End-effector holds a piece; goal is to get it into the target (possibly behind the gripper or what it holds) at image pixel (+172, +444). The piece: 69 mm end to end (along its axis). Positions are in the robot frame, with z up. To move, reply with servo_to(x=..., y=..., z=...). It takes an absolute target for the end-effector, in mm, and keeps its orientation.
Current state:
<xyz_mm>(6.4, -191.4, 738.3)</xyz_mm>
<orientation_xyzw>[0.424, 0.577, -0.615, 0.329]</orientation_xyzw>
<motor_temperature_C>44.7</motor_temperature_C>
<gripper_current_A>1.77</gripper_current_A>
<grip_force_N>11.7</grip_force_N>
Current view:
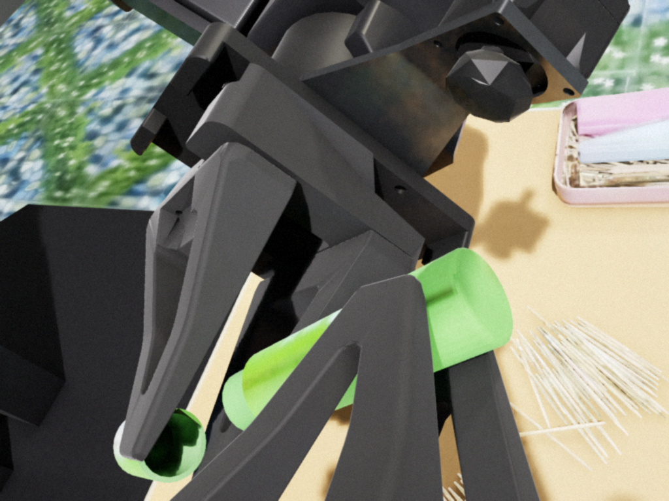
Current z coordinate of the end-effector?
738.3 mm
